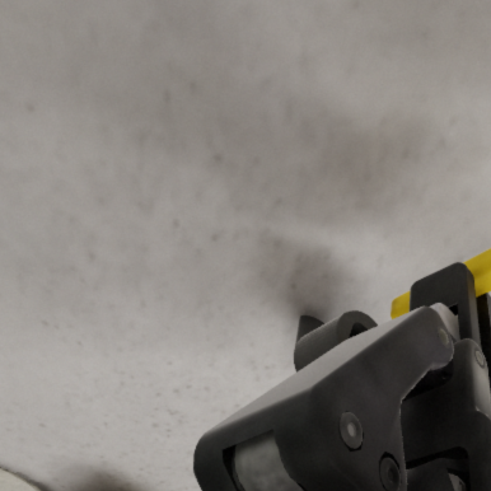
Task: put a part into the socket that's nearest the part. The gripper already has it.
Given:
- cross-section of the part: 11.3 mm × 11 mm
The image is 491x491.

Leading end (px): [396, 317]
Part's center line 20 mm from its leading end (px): [442, 294]
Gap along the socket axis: 17.6 mm
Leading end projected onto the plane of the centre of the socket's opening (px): [364, 333]
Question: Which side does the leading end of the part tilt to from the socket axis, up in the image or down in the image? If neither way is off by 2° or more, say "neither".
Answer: neither
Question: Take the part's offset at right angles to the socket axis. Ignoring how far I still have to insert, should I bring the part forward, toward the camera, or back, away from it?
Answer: I should bring it forward.
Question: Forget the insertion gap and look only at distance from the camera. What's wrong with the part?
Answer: Too far from the camera.
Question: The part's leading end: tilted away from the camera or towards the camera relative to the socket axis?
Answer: Towards
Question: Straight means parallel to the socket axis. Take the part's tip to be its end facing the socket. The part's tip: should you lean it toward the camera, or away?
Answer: away
